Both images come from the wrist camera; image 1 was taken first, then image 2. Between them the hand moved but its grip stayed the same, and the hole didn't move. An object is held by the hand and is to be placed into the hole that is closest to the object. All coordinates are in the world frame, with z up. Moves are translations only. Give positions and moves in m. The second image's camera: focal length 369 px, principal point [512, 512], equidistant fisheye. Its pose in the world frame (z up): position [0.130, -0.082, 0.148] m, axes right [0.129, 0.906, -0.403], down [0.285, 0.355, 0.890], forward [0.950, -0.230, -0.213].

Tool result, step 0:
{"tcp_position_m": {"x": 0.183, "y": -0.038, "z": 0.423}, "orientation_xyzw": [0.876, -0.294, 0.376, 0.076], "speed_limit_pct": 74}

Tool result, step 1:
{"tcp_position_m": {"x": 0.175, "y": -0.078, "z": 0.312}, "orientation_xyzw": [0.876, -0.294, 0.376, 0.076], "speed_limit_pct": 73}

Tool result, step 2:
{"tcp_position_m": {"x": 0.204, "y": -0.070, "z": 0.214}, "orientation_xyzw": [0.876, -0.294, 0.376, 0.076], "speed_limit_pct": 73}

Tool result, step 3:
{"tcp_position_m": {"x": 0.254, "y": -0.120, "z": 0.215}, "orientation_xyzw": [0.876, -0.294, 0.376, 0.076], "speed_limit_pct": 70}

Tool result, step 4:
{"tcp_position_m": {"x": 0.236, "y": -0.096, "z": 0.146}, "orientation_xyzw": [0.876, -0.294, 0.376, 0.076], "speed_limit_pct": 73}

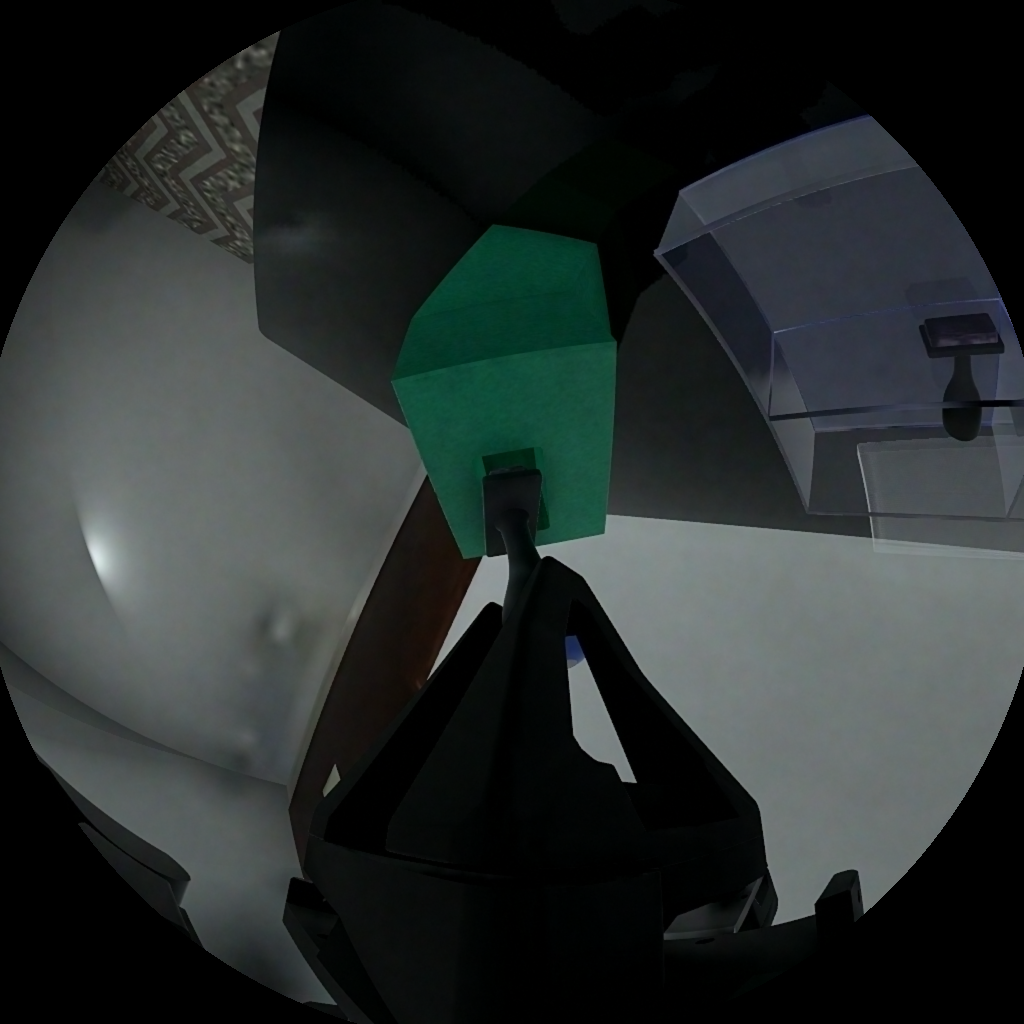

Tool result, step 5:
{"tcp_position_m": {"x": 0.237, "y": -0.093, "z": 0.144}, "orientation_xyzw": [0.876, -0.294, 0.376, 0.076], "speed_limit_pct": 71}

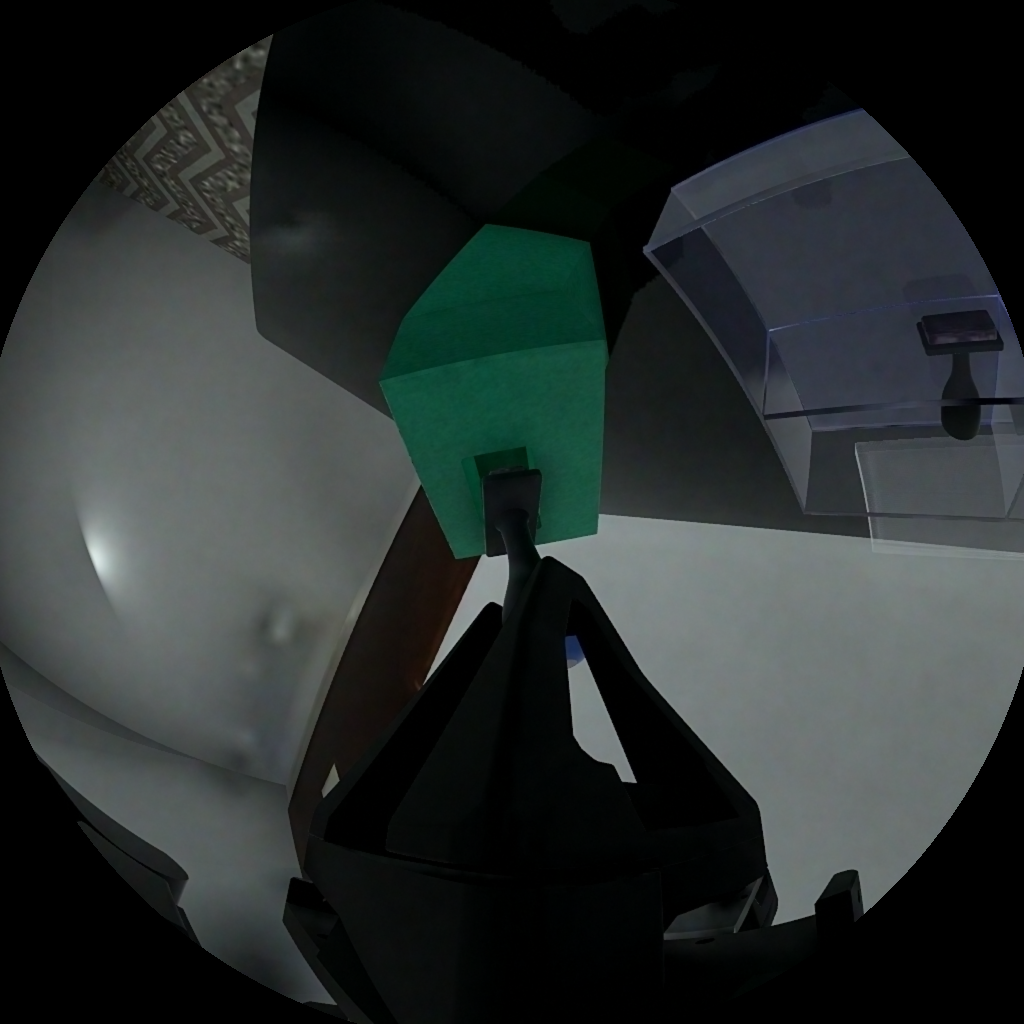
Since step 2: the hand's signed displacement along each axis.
{"x": 0.033, "y": -0.023, "z": -0.070}

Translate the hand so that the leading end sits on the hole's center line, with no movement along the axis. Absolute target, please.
{"x": 0.237, "y": -0.093, "z": 0.144}

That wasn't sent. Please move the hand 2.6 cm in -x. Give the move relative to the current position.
{"x": -0.026, "y": 0.000, "z": 0.000}
